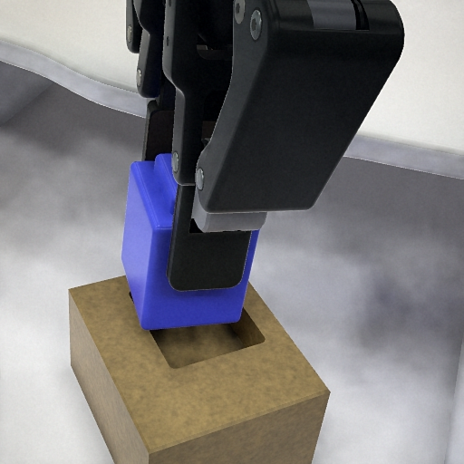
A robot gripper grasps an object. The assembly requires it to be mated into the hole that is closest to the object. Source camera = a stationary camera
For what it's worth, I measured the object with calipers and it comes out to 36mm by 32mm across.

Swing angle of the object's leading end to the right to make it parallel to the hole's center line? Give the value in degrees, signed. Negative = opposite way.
+3.2

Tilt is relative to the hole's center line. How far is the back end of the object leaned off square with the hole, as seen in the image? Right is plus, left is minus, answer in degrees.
3.2°

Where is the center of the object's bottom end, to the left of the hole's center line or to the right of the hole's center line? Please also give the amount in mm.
Left, 6.3 mm

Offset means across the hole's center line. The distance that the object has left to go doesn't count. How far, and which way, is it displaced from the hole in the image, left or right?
6.3 mm left

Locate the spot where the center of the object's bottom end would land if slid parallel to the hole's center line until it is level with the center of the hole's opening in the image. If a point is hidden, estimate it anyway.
(177, 297)

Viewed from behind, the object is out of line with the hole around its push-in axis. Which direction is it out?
Clockwise

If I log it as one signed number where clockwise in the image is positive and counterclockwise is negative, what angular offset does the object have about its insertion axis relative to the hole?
10.2°

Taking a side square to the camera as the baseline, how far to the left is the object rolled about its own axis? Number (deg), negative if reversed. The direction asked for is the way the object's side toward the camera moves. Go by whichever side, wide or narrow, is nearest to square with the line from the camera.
-19.6

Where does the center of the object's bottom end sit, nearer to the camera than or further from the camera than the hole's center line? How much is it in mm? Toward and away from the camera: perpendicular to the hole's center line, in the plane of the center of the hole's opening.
Further, 7.7 mm

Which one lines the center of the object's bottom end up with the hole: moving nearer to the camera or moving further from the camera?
Nearer

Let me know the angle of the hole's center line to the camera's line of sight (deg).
46.0°

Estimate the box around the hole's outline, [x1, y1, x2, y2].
[127, 269, 267, 370]

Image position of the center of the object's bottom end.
(178, 290)

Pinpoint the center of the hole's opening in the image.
(195, 315)
